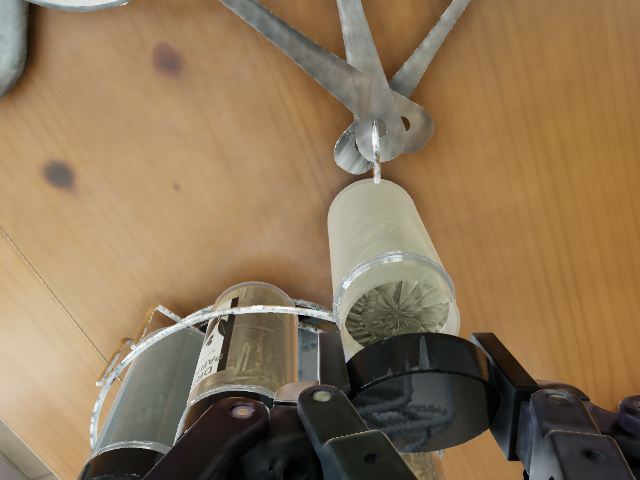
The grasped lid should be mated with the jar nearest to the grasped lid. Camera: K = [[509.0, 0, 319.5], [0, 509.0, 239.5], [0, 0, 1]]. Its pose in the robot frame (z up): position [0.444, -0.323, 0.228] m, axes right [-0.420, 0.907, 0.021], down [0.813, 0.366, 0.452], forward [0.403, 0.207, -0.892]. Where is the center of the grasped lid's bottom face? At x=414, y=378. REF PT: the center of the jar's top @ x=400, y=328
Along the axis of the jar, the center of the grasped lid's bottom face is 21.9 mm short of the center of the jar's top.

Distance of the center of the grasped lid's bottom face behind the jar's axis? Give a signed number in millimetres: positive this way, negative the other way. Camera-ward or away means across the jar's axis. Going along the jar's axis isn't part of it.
+2.2
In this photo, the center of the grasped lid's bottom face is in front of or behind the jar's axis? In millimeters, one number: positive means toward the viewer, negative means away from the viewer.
-2.2
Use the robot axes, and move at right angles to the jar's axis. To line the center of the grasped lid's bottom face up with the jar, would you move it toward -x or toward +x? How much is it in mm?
1.6 mm -x
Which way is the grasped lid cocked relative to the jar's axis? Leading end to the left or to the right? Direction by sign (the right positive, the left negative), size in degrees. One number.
+4
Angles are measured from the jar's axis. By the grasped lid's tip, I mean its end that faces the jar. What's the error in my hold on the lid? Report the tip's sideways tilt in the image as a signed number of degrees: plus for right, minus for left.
4°
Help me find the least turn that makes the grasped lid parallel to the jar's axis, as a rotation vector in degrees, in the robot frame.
[6, -13, 0]
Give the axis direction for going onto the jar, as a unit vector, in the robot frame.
[0.00, 0.00, -1.00]
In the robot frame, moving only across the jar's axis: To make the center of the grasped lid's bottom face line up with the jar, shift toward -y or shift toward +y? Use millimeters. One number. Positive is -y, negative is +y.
+1.6
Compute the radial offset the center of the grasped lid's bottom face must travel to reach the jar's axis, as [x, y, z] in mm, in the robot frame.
[-1.6, -1.6, 0.0]
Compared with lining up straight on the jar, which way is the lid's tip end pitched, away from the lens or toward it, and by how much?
Toward the lens, 14°
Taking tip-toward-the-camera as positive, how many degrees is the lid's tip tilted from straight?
14 degrees
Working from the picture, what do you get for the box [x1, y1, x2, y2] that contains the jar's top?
[340, 276, 460, 375]
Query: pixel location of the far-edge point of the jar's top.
x=412, y=373
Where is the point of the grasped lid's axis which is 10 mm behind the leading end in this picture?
x=419, y=409
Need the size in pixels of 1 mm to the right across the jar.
3.0
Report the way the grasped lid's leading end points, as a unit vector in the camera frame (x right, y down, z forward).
[-0.01, -0.66, 0.75]
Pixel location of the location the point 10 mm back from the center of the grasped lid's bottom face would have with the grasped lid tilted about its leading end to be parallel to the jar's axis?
x=420, y=403
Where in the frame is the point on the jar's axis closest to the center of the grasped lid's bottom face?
x=412, y=373
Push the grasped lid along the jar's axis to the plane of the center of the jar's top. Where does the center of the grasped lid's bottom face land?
x=402, y=333
